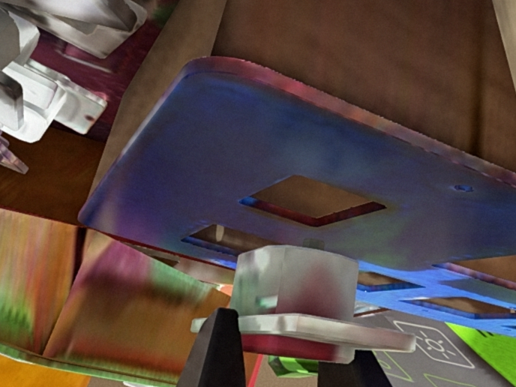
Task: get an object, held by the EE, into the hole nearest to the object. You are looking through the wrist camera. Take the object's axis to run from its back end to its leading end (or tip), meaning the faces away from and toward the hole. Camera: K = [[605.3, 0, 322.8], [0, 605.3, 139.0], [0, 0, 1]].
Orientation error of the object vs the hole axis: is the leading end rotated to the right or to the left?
Left
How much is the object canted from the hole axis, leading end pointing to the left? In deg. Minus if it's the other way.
4
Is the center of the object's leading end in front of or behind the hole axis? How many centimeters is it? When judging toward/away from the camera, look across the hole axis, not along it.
0.17 cm behind
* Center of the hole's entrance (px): [306, 203]
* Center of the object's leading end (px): [298, 244]
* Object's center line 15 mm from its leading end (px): [288, 319]
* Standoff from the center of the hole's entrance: 0.83 cm
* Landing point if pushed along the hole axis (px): [307, 205]
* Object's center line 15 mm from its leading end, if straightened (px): [282, 318]
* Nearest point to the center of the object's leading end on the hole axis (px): [298, 242]
